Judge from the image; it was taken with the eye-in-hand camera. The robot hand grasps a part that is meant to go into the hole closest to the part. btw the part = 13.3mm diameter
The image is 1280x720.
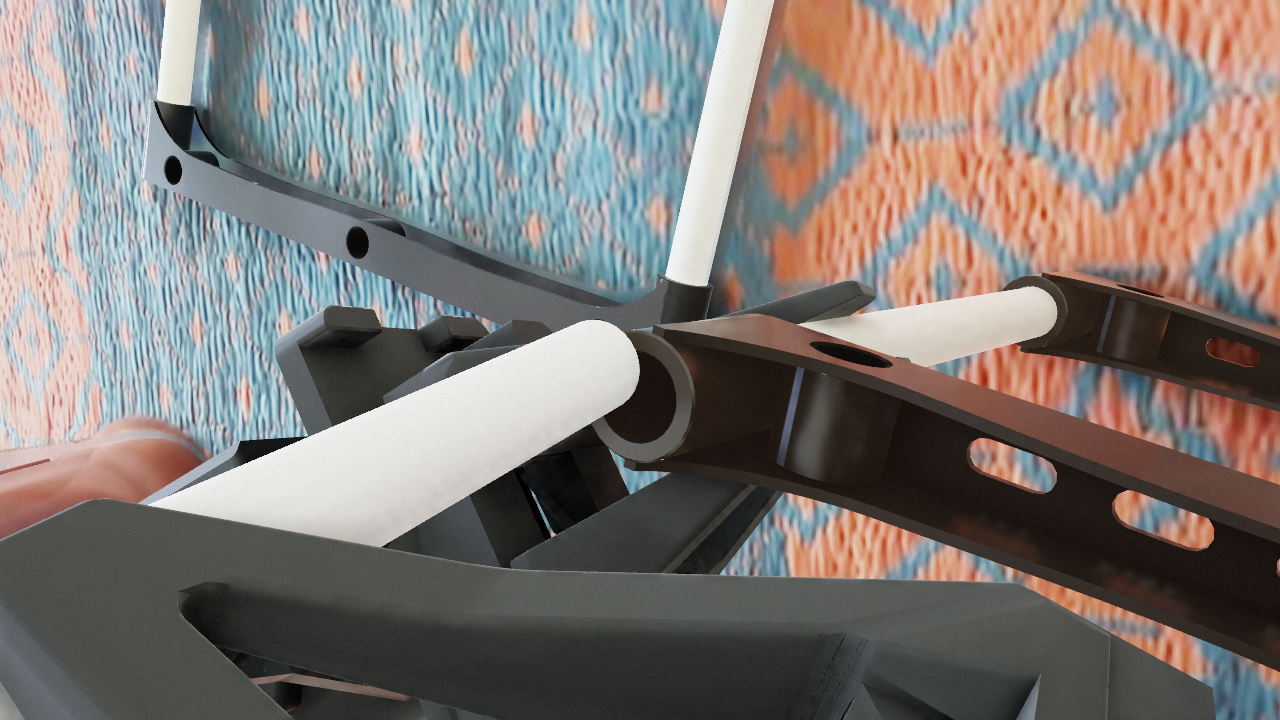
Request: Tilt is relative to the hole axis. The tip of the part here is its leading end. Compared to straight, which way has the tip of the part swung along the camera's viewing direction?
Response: Away from the camera

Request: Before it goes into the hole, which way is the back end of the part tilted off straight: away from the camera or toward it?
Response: The back end is tilted 9° toward the camera.

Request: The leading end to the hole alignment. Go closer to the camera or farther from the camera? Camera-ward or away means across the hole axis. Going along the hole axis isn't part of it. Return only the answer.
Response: closer

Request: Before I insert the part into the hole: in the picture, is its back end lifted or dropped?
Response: Dropped

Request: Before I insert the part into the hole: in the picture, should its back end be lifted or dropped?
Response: Lifted

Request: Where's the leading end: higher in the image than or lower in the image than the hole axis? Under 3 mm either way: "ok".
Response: higher

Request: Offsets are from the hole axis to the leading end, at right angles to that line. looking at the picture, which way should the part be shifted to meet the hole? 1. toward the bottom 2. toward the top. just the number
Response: 1
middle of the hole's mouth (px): (637, 397)
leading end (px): (597, 365)
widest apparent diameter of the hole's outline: 94 px
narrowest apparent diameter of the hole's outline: 76 px
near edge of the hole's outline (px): (675, 390)
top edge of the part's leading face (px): (585, 320)
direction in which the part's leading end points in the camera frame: [0.40, -0.21, 0.89]
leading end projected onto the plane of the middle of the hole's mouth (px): (610, 363)
